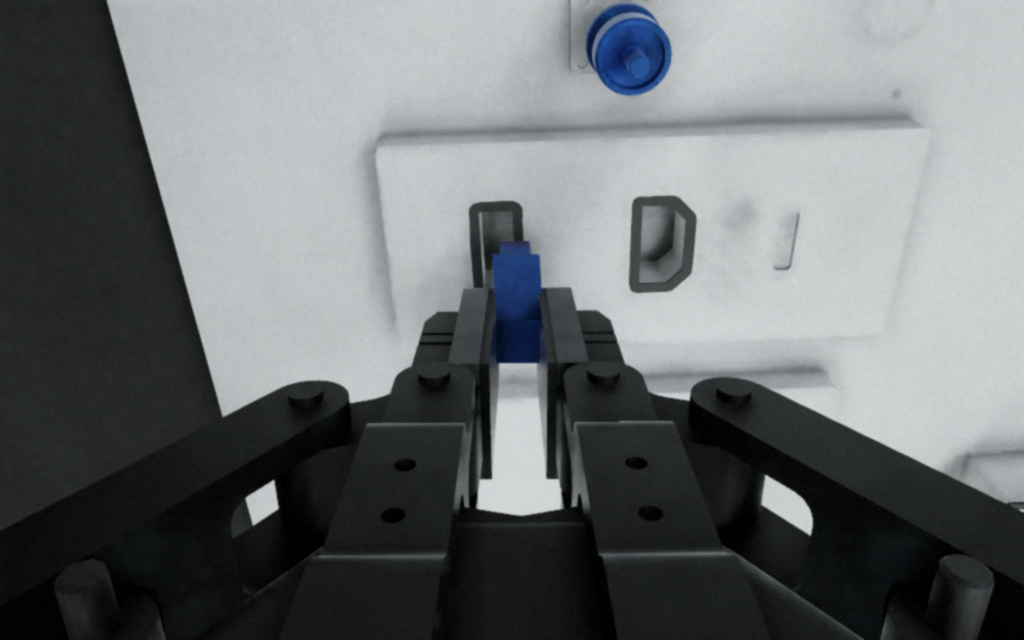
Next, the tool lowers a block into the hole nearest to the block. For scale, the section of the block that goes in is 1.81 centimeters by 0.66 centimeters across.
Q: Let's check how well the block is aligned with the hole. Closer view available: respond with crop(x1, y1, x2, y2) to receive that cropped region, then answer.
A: crop(440, 160, 640, 360)
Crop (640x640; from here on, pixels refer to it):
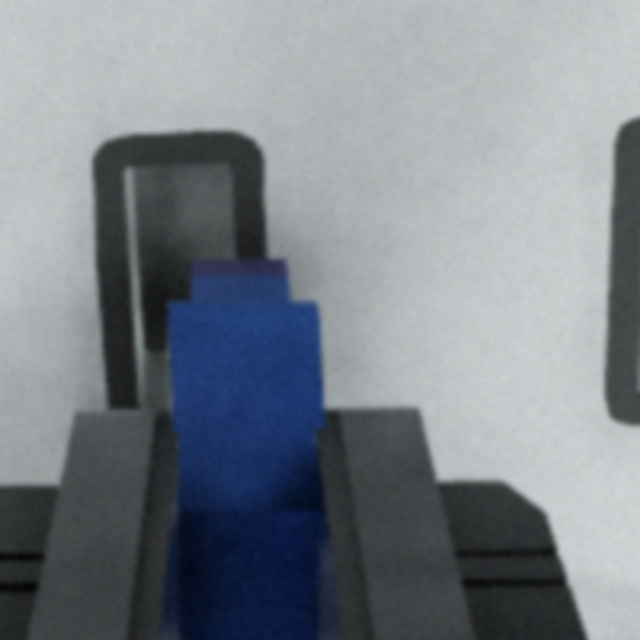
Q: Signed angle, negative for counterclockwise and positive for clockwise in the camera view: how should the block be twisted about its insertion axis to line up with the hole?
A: -2°
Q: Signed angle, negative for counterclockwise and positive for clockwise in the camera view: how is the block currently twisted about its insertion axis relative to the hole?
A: 2°
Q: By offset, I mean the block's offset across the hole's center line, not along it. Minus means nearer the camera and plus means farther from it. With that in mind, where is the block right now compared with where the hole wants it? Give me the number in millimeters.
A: +4 mm
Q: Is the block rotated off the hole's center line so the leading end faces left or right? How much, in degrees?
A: Left, 1°
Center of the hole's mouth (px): [184, 294]
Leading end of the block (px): [238, 376]
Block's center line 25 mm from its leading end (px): [249, 563]
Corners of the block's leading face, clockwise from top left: [190, 258], [286, 257], [284, 488], [192, 490]
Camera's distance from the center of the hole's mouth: 17.7 cm
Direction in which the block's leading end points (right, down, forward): [-0.02, -0.50, 0.87]
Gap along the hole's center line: 5 mm
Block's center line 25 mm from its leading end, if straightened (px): [243, 562]
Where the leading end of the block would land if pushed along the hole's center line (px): [237, 342]
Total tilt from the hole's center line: 1°
